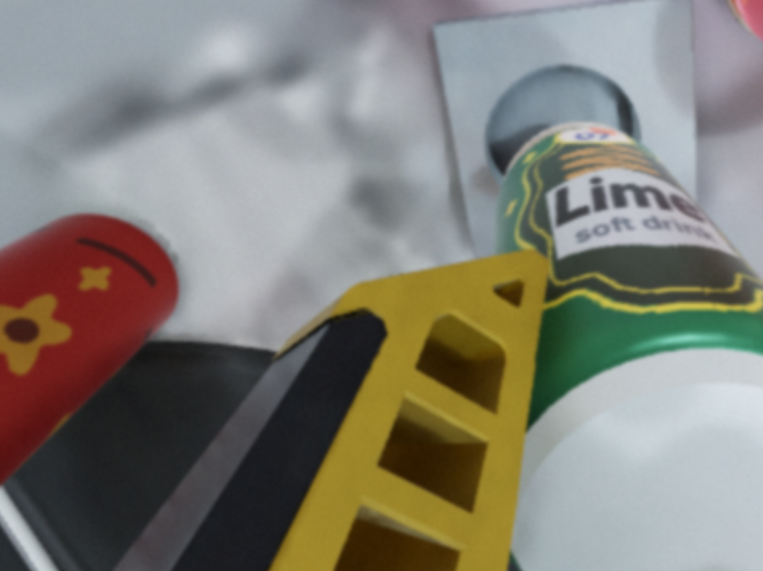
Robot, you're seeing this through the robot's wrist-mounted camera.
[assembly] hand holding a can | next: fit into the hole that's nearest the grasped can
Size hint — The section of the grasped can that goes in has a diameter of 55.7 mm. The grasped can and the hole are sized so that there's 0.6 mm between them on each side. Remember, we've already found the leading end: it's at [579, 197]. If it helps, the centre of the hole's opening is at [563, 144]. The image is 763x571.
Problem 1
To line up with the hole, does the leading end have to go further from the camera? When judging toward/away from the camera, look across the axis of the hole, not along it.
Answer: No

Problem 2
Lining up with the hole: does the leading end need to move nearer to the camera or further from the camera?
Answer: Nearer

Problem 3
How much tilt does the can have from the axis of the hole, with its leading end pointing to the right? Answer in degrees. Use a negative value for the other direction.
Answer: -1

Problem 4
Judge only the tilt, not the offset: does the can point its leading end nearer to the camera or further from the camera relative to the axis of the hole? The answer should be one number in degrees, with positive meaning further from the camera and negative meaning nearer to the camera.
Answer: 0

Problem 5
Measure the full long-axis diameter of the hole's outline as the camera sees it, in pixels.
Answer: 158 px

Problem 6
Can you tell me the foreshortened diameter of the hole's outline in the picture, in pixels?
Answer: 150 px

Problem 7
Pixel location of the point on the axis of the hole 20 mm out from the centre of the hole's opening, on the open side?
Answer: [567, 161]

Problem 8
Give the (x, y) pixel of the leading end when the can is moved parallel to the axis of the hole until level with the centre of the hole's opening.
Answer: [574, 178]

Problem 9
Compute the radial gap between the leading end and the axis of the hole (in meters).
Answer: 0.0139 m

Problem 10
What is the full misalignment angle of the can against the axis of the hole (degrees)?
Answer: 1°
